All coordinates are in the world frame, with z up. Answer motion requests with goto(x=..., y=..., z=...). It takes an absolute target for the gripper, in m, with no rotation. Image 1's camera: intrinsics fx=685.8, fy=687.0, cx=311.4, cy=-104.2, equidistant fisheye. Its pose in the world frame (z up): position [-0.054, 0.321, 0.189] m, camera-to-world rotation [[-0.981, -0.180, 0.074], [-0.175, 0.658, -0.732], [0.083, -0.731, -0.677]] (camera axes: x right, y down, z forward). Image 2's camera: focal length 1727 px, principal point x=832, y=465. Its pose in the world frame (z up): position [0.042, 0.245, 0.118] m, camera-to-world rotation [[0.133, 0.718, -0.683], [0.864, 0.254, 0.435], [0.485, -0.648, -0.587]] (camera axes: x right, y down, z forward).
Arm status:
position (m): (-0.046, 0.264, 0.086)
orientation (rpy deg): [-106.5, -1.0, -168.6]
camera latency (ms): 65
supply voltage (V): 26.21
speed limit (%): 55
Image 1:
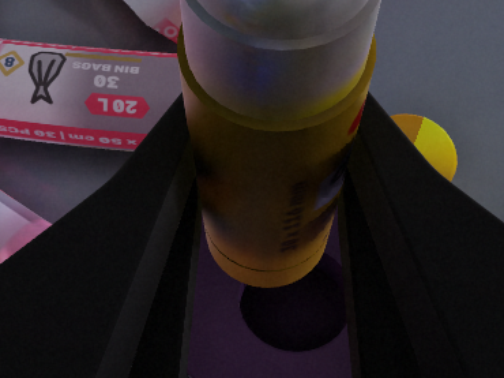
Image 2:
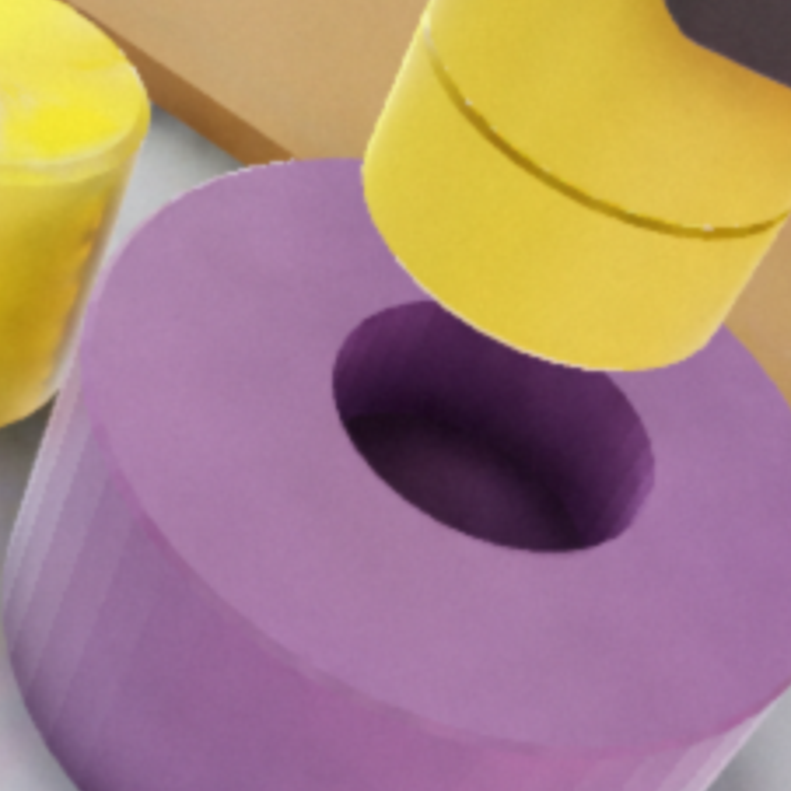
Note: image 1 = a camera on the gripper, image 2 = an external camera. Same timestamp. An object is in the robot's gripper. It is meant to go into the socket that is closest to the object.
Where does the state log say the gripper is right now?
(-0.046, 0.264, 0.086)
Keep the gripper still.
goto(x=-0.046, y=0.264, z=0.086)
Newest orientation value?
[-106.5, -1.0, -168.6]
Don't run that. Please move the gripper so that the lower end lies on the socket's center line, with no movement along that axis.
goto(x=-0.055, y=0.270, z=0.086)
